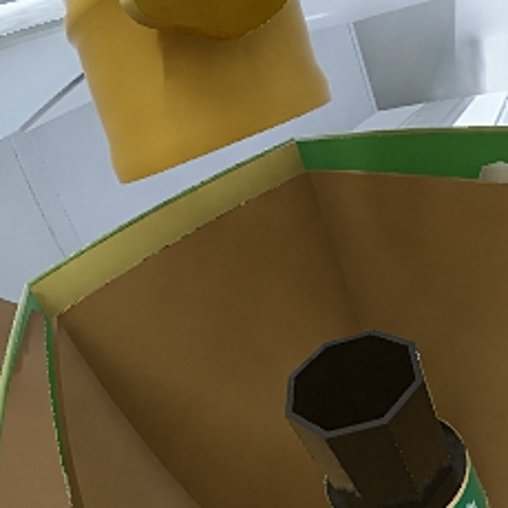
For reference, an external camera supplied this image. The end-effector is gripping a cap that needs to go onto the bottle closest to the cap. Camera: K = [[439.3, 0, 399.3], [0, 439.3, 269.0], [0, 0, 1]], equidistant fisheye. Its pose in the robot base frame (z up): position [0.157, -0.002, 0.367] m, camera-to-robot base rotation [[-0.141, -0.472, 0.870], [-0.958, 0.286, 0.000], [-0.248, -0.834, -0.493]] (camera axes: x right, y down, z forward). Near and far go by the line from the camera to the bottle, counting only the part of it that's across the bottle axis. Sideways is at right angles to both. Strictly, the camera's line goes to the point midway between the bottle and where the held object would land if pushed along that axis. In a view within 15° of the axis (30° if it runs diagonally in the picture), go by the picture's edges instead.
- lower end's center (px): [224, 135]
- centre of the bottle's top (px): [351, 378]
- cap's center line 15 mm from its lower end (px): [193, 40]
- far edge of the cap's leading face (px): [224, 127]
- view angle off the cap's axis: 86°
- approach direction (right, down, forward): [0.25, 0.83, 0.49]
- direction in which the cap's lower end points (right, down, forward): [0.24, 0.85, 0.48]
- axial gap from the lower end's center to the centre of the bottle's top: 48 mm
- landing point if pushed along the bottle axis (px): [328, 374]
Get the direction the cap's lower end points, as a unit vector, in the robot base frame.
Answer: [-0.02, 0.01, -1.00]
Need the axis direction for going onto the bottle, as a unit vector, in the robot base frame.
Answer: [0.00, 0.00, -1.00]
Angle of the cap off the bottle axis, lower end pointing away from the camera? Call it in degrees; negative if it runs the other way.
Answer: -1
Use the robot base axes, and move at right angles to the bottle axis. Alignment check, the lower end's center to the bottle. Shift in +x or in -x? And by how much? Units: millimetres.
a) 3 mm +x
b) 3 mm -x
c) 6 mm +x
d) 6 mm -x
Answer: b
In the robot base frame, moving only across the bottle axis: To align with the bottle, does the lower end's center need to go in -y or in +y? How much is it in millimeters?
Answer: -y, 4 mm
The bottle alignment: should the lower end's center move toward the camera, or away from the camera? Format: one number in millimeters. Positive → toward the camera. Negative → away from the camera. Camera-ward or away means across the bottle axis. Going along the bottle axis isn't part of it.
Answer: +4
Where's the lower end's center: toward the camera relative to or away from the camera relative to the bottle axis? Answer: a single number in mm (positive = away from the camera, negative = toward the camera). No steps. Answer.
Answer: +4
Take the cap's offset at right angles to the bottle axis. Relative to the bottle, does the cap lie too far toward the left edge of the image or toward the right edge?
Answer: It lies too far toward the left edge.
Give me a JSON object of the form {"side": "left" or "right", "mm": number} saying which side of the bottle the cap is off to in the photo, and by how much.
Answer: {"side": "left", "mm": 4}
